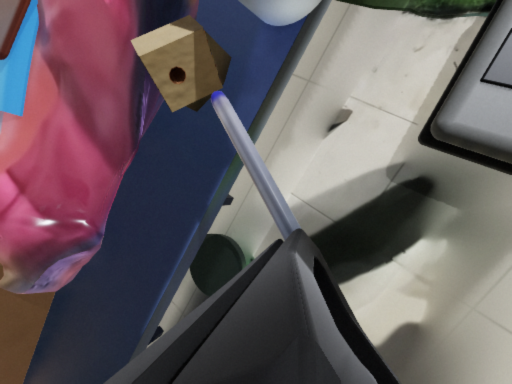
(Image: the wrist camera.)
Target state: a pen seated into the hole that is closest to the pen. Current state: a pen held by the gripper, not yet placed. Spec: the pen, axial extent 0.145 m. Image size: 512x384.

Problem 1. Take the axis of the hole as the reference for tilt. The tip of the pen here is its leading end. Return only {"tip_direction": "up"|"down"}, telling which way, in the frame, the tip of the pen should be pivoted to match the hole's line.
{"tip_direction": "down"}
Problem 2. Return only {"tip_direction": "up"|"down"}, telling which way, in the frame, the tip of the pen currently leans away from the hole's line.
{"tip_direction": "up"}
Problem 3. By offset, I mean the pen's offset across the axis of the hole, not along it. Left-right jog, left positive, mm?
11 mm
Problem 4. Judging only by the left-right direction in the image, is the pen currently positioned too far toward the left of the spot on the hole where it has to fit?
No
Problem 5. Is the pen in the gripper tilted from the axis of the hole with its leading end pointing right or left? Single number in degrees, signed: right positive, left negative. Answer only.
-0.7
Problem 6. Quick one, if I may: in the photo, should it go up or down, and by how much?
Down, 2 mm
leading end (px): [216, 94]
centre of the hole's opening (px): [177, 75]
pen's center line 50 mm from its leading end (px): [259, 173]
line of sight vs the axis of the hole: 25.6°
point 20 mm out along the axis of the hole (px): [187, 90]
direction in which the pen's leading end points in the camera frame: [-0.46, -0.85, 0.25]
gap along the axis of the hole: 0.035 m
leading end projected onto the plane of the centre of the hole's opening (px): [194, 68]
